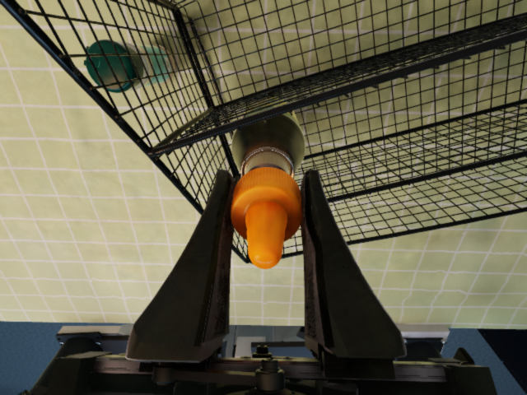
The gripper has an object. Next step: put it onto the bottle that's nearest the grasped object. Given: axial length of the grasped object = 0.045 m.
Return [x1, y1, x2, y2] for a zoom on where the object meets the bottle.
[160, 90, 340, 270]
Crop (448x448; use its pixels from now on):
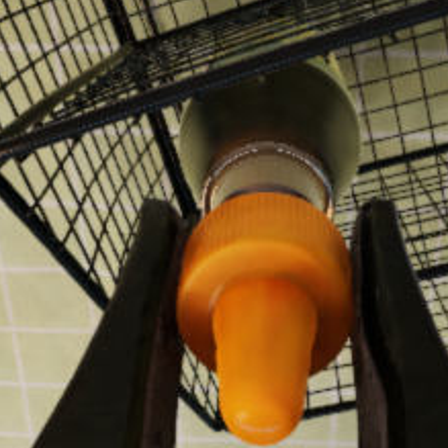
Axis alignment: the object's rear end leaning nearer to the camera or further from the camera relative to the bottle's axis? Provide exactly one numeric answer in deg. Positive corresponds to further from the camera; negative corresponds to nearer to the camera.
1
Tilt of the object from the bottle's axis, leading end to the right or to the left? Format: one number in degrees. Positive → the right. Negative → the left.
0
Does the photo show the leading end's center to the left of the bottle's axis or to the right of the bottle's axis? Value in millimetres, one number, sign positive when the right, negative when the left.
0.2
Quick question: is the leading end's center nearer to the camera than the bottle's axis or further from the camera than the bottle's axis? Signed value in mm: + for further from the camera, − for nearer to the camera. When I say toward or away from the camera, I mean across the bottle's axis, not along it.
-1.9
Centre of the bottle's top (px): (267, 213)
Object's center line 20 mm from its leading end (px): (264, 325)
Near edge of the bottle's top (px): (269, 159)
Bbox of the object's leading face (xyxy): [184, 190, 349, 335]
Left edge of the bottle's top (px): (211, 211)
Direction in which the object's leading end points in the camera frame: [0.03, -0.48, 0.88]
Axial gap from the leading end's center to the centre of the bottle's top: 31.3 mm
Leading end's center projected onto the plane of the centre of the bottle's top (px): (268, 205)
